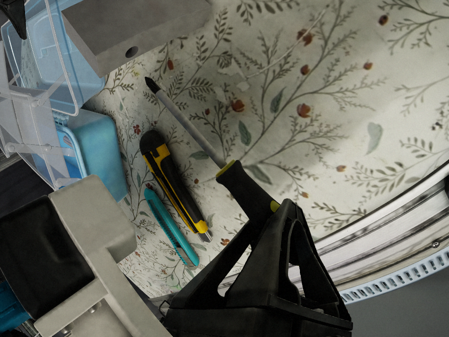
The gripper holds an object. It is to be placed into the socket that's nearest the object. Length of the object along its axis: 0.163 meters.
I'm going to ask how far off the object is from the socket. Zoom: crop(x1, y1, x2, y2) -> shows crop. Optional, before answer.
crop(90, 20, 190, 120)
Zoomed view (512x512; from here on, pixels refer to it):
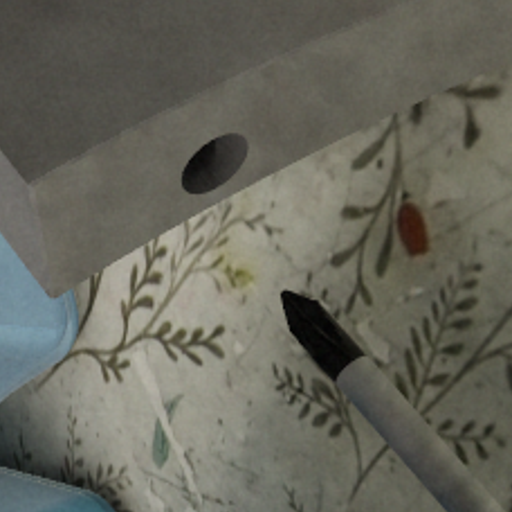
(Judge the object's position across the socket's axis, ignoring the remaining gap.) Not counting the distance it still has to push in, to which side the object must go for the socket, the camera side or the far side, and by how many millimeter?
To the far side, 2.1 mm.
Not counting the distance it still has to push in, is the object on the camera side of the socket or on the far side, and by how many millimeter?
On the camera side, 2.1 mm.
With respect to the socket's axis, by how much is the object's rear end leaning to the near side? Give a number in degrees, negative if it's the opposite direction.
-1
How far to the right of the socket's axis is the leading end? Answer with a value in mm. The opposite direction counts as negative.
-4.4
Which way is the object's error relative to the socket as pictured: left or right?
Left
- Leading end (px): (283, 292)
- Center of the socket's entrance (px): (215, 164)
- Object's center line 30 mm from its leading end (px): (430, 459)
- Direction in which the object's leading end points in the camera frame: [-0.66, -0.75, -0.07]
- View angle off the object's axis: 64°
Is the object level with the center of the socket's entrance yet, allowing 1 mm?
No
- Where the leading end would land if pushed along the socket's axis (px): (184, 180)
